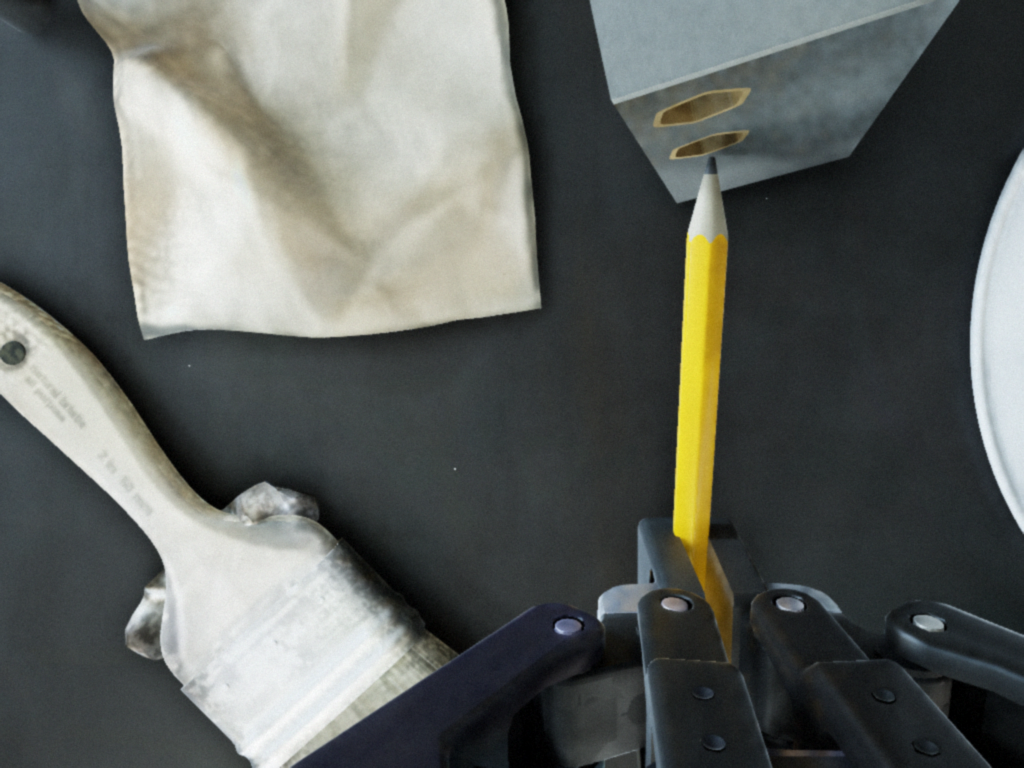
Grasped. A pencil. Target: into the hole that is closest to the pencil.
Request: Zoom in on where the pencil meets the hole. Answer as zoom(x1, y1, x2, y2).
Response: zoom(610, 80, 850, 320)
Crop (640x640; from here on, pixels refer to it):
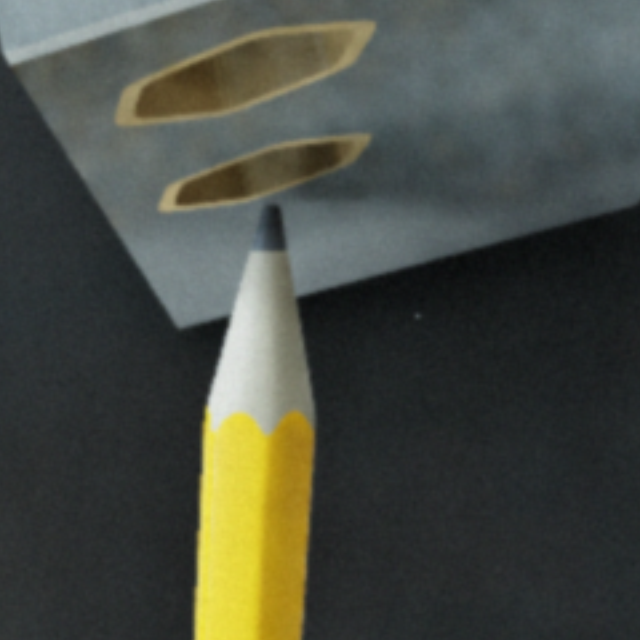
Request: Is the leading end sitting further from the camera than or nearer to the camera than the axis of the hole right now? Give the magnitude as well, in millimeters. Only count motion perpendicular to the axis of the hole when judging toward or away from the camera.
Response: 0 mm
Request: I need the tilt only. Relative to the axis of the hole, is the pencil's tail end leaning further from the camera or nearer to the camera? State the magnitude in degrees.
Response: 13° further
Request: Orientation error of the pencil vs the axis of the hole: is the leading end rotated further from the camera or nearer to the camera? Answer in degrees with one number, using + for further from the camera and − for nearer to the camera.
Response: -13
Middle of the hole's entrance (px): (262, 174)
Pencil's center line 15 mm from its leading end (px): (258, 428)
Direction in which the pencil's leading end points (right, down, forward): [-0.03, -0.95, -0.32]
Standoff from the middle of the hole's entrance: 2 mm
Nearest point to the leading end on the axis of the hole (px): (268, 205)
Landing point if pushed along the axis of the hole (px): (265, 173)
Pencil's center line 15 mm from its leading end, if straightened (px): (317, 422)
